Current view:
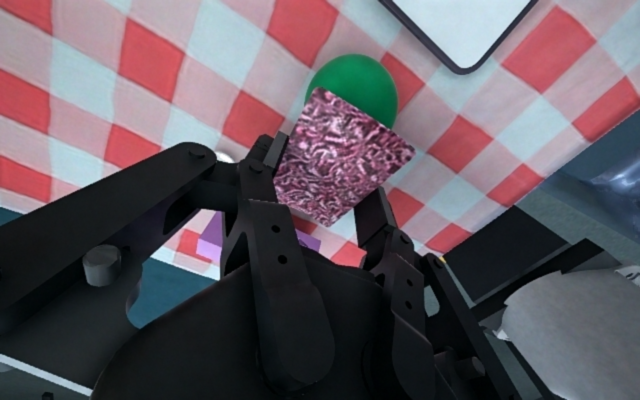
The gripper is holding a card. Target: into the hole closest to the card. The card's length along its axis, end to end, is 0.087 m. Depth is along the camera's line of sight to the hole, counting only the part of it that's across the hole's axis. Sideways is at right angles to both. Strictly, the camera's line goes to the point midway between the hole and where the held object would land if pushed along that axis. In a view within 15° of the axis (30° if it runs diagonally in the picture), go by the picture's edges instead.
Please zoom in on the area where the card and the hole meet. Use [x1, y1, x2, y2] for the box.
[210, 50, 430, 270]
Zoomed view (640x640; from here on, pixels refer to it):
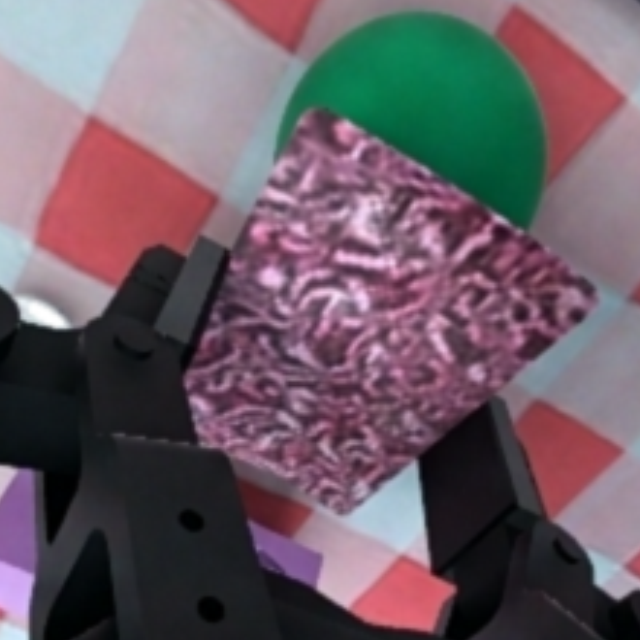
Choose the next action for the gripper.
Move the card 4 mm further from the camera. Then slide it straight in.
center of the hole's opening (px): [201, 525]
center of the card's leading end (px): [248, 466]
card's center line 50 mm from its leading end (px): [349, 345]
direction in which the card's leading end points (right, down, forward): [-0.47, 0.51, 0.72]
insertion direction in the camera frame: [-0.46, 0.52, 0.72]
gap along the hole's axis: 42 mm
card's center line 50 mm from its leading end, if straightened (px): [344, 341]
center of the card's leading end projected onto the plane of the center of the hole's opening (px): [195, 535]
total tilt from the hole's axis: 1.4 degrees
